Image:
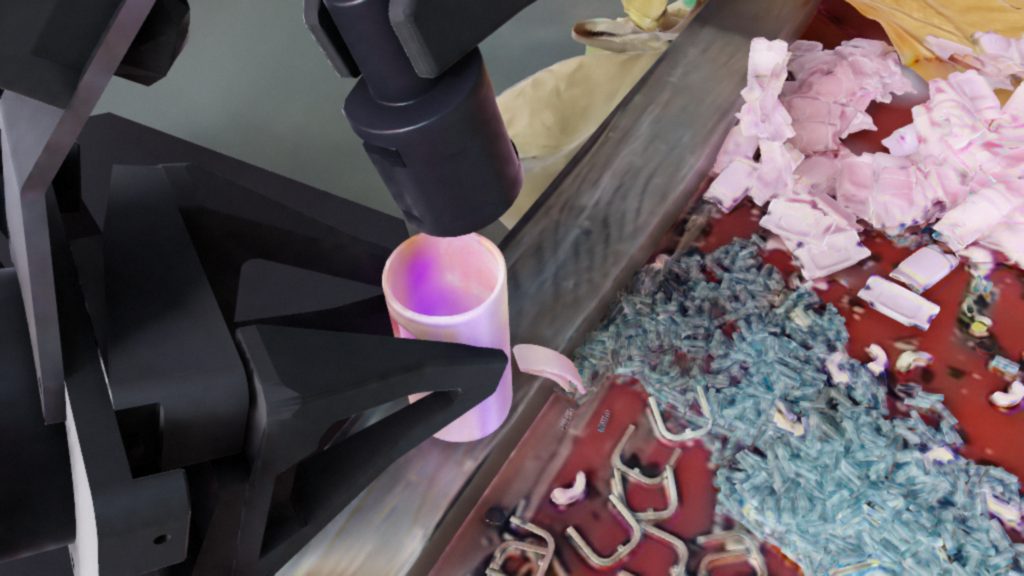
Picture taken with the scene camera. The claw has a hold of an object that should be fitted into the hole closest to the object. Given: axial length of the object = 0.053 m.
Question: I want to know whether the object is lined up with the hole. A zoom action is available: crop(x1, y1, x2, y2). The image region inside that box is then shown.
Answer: crop(190, 0, 760, 570)
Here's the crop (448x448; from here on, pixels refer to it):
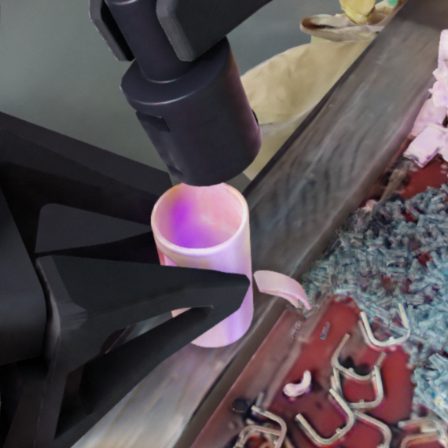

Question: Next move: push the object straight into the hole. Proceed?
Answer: Not yet. Swing the object's back end 14 deg right and 3 deg farther from the camera, pivoting on its bottom. Shift the object 6 mm left and 6 mm farther from the camera. Then push it straight in.

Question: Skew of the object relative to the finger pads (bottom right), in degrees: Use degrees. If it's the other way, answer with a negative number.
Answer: 0

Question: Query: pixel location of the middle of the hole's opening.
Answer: (199, 213)

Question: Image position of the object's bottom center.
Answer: (214, 148)

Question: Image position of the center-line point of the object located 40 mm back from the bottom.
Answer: (157, 29)

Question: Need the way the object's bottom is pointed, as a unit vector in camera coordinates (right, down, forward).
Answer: [0.26, 0.55, 0.79]

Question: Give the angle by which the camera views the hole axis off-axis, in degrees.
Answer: 42 deg

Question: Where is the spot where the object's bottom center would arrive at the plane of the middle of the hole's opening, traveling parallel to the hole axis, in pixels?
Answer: (222, 225)
